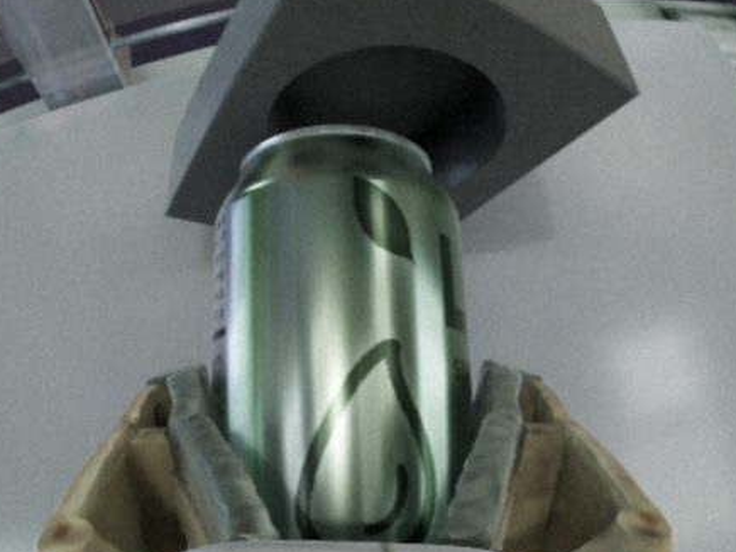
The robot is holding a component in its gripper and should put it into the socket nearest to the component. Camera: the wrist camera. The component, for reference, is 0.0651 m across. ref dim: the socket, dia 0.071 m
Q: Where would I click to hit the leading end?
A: (335,173)

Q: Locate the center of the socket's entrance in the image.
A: (387,134)

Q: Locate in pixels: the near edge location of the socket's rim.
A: (386,45)

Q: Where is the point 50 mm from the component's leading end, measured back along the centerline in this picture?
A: (340,350)

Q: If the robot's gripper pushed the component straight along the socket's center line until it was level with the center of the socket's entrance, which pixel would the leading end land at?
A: (334,134)

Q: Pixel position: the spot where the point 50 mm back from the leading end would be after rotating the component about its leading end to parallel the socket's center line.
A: (340,341)

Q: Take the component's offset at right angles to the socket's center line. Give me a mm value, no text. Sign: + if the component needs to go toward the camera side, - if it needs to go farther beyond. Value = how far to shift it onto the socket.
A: -2

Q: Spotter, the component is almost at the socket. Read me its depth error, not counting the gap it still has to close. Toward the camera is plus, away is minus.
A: +2 mm

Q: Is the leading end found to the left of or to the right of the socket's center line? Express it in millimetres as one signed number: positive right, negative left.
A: -16

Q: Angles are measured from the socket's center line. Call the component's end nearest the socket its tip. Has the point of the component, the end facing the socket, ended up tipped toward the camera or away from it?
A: Toward the camera

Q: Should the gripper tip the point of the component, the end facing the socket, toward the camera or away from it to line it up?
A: Away from it
